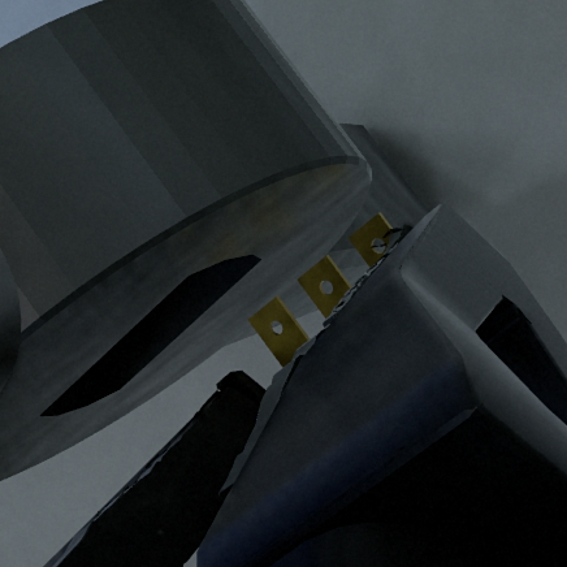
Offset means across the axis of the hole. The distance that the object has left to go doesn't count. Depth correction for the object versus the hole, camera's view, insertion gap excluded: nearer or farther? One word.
nearer
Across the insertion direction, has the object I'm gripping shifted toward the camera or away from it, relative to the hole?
It has shifted away from the camera.
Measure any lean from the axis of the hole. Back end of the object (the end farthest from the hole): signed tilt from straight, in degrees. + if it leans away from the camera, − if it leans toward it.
5°
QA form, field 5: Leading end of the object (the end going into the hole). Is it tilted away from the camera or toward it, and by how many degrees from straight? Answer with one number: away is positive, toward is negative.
-5°
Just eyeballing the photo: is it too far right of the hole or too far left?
It's too far right.
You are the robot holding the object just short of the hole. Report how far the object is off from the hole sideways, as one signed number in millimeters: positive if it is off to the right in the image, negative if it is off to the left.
+19.4 mm
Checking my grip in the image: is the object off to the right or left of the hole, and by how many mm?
Right, 19.4 mm
